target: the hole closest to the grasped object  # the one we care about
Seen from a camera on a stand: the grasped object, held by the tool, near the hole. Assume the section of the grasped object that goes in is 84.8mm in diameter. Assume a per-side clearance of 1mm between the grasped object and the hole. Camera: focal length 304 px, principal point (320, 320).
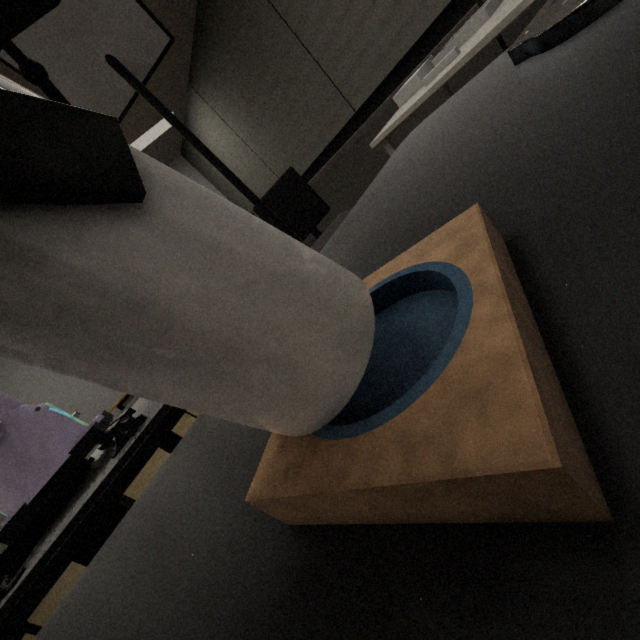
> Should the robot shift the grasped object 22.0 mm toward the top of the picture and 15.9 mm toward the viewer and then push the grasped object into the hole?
No. Tilt the grasped object's back end 12.8 degrees toward the top of the picture and 16.0 degrees away from the viewer, pivoting on its leading end. Then make that move, and guide it straight in.
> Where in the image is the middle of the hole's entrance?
(369, 340)
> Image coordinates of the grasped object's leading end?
(308, 347)
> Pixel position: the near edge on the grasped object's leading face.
(357, 390)
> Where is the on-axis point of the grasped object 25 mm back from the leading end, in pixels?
(266, 330)
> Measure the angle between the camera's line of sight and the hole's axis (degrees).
61.4
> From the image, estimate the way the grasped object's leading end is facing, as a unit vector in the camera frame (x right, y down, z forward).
[0.74, 0.37, 0.57]
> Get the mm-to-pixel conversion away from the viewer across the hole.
1.1
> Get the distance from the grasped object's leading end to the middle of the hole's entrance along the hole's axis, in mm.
14.5
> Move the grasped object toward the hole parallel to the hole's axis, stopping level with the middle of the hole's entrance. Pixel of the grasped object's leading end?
(329, 364)
